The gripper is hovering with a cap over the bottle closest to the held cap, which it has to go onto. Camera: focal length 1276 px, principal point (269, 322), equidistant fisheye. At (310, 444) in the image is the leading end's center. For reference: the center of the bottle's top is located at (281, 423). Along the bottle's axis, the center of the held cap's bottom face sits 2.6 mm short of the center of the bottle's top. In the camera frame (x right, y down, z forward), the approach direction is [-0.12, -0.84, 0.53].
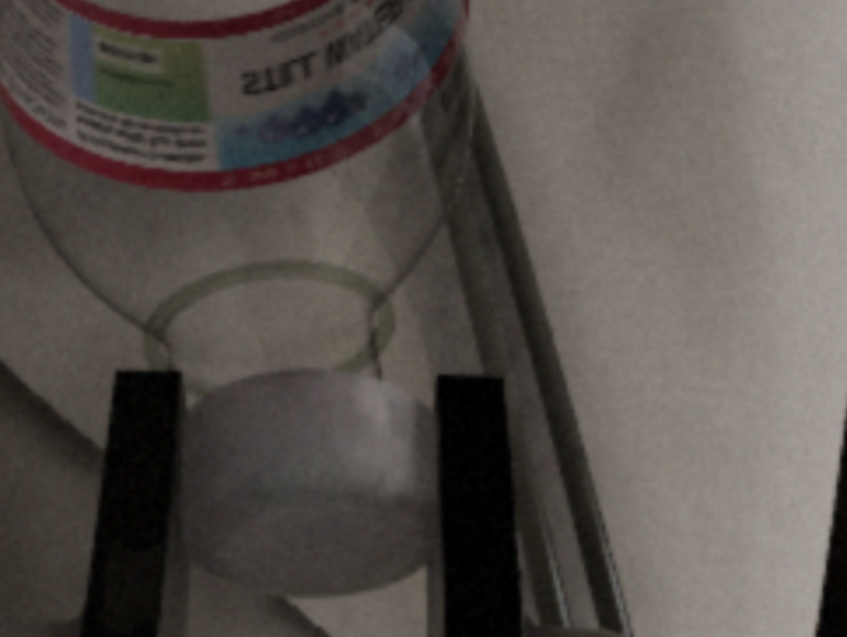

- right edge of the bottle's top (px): (387, 407)
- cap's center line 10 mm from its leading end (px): (309, 529)
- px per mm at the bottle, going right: 9.5
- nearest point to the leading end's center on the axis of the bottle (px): (284, 445)
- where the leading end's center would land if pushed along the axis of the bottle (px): (306, 422)

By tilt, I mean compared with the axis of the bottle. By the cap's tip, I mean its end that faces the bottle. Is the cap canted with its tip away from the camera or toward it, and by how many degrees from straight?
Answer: Tip away from the camera, 6°

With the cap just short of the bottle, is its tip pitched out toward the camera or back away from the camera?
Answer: Back away from the camera

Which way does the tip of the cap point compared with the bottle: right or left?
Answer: Right

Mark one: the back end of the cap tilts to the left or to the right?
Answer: left
